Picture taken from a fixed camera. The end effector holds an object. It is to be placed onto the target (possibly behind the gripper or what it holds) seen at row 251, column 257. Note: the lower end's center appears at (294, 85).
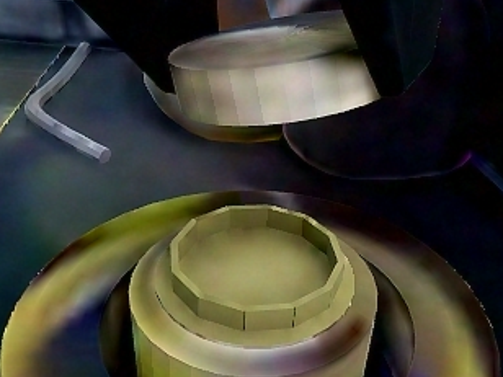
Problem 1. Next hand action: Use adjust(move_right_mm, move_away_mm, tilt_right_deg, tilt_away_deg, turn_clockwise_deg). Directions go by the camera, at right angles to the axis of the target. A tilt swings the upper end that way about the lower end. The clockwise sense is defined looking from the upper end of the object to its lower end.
adjust(-4.8, -5.2, 13, -8, 0)
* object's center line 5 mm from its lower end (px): (289, 56)
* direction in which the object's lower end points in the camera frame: [0.14, 0.87, 0.47]
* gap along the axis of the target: 33 mm
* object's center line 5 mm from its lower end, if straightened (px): (296, 57)
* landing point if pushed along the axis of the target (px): (282, 237)
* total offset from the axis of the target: 7 mm
